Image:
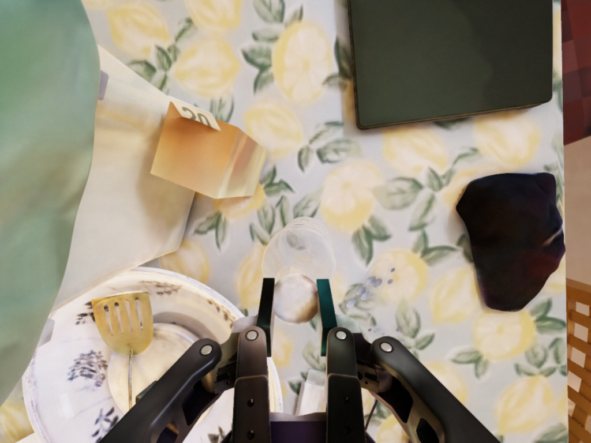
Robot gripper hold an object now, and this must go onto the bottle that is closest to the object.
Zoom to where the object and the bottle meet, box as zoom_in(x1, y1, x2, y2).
zoom_in(240, 250, 340, 350)
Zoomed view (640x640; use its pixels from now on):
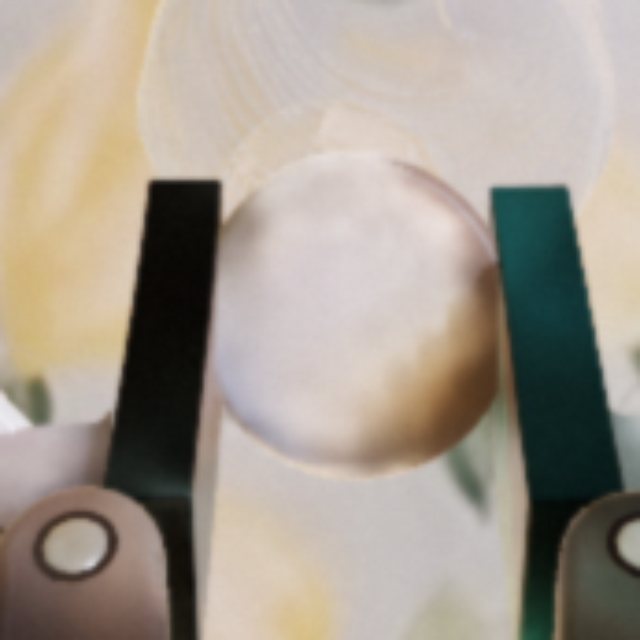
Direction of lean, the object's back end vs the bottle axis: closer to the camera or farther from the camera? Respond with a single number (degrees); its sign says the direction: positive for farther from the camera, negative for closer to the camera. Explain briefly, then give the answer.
If it were straight, the object would be seen about 22° from end-on
It's seen about 7° from end-on
Its back end leans 22 - 7 = 15° closer to the camera, so its leading end points farther from the camera
=> -15
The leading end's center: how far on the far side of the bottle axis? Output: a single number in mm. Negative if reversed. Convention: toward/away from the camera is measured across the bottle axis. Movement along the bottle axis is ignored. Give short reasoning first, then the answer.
Leading end at (355, 298), bottle at (322, 247)
Gap along the axis ≈ 5.8 mm
Pushed straight on, it lands at (360, 276)
Its miss has a component of 18.0 px farther from the camera
Scale that way ≈ 9.67 px/mm
Offset = 18.0 / 9.67 = 1.9 mm
=> +1.9
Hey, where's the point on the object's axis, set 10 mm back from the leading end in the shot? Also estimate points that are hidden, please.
(356, 312)
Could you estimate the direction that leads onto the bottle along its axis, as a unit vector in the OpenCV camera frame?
[0.09, -0.11, 0.99]
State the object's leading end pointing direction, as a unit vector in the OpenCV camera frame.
[-0.01, 0.15, 0.99]
